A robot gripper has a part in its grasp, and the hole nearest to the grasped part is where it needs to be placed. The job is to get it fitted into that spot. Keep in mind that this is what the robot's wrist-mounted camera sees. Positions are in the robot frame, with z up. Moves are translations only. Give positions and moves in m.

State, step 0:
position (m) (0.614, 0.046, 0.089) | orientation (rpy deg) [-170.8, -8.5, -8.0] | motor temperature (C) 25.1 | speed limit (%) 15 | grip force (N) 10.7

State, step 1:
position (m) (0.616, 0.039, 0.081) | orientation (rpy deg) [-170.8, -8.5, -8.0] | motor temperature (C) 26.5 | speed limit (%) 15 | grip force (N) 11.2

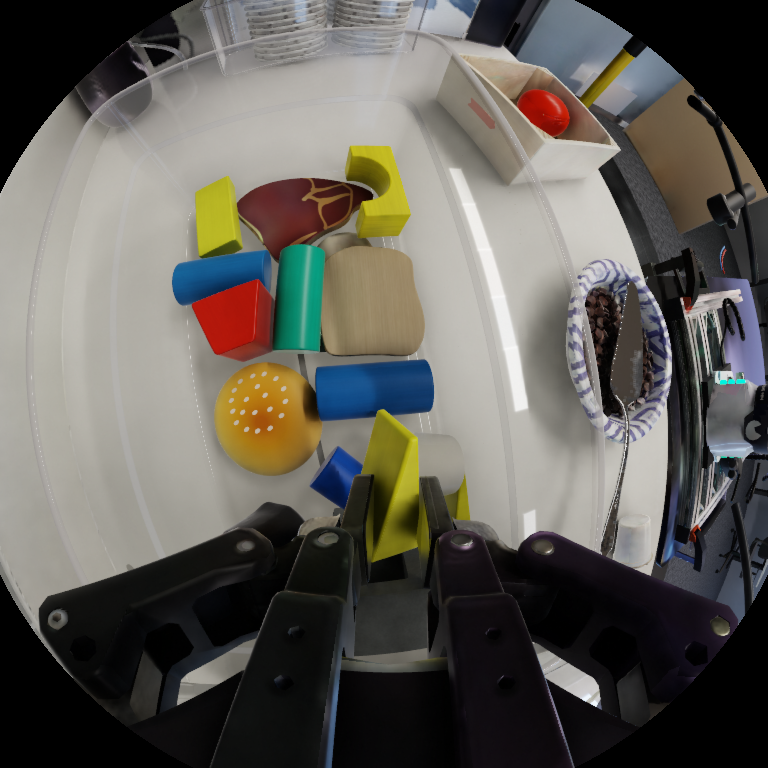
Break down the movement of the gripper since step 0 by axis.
(0.002, -0.007, -0.008)
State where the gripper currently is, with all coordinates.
(0.616, 0.039, 0.081)
